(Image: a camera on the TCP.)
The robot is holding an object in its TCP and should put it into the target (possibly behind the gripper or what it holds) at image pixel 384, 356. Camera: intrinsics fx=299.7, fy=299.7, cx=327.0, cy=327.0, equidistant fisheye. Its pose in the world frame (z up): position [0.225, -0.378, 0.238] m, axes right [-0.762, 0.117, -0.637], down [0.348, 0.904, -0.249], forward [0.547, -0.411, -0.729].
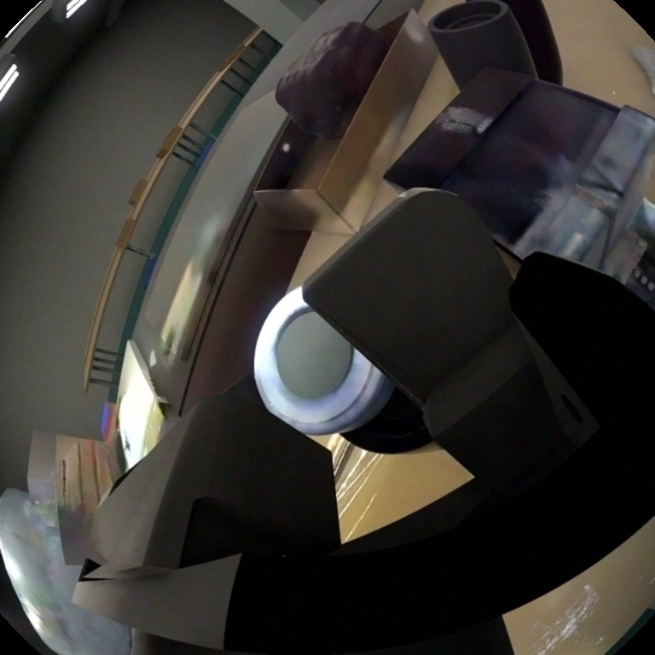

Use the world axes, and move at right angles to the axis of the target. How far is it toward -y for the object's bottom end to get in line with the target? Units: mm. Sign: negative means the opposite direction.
-4
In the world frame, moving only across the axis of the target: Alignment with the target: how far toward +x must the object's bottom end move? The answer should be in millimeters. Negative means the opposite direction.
-22
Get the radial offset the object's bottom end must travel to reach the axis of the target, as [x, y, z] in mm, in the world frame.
[-21.7, 4.4, 0.0]
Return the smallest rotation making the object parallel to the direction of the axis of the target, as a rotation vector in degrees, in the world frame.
[4, 9, 0]
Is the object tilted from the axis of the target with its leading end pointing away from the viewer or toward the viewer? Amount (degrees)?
away, 10 degrees
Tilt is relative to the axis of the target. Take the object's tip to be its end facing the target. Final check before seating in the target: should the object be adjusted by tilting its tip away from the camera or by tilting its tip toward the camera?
It should be adjusted by tilting its tip 10° toward the camera.
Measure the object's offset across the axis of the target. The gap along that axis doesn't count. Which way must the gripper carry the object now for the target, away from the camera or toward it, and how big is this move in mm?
Toward the camera, 21 mm.
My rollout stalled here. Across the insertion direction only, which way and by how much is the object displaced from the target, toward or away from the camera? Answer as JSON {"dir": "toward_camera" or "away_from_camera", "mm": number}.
{"dir": "away_from_camera", "mm": 21}
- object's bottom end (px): (330, 359)
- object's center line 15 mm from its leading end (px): (309, 354)
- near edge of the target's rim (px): (460, 376)
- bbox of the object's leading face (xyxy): [274, 290, 400, 433]
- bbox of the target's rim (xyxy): [323, 280, 463, 437]
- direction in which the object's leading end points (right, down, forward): [0.51, 0.23, 0.83]
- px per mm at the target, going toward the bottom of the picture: 2.6
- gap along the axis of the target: 6 mm
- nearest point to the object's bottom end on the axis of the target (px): (377, 353)
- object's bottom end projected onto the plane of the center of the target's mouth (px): (338, 362)
